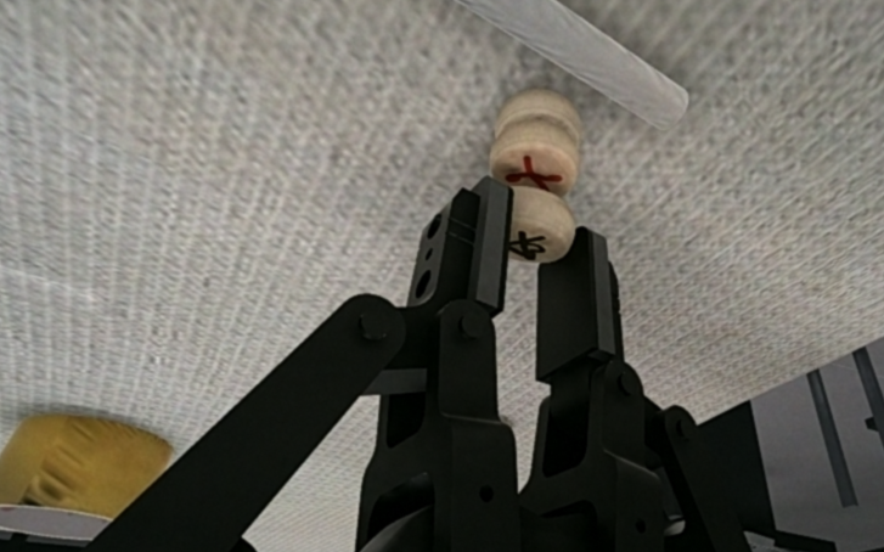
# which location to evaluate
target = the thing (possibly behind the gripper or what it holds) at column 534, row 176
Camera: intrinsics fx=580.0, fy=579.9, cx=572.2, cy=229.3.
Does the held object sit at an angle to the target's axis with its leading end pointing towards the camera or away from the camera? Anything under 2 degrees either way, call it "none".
Towards

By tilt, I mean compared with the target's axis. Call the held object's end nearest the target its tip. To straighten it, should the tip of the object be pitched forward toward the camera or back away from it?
The tip should be pitched back away from the camera.

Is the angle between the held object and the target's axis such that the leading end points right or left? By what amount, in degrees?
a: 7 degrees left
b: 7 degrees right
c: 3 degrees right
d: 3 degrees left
b

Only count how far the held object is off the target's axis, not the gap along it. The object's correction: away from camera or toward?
Toward the camera.

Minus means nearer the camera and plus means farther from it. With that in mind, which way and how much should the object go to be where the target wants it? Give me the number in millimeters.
-3 mm
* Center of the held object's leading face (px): (531, 208)
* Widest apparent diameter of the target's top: 85 px
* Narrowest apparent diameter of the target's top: 60 px
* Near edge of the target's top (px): (536, 145)
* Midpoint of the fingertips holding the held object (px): (526, 244)
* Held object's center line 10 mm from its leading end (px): (524, 240)
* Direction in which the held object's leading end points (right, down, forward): [0.14, -0.87, 0.48]

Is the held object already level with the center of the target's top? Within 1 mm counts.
No
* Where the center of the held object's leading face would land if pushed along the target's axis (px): (532, 184)
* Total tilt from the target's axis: 13 degrees
